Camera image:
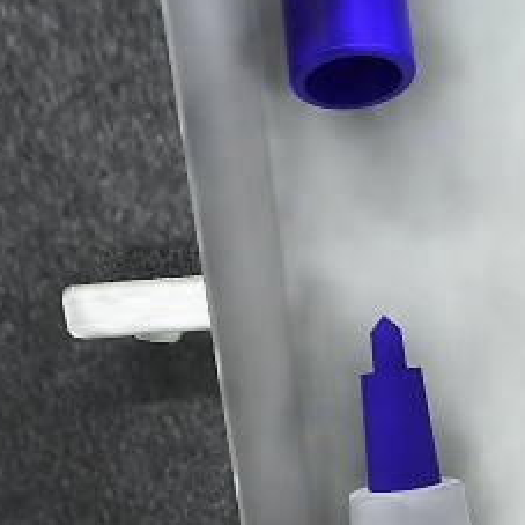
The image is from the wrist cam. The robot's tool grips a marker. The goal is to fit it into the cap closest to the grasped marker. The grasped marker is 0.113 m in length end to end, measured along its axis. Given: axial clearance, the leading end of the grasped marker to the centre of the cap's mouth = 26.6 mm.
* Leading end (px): (383, 314)
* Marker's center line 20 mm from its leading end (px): (403, 471)
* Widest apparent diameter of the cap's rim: 98 px
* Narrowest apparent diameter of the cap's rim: 49 px
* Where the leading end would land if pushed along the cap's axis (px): (355, 73)
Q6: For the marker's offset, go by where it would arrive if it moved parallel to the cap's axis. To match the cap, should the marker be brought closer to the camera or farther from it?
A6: Farther
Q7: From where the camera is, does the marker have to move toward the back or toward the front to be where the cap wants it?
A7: back
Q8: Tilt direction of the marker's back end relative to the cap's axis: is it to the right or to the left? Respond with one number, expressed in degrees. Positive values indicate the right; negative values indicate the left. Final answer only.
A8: +1
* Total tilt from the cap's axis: 1°
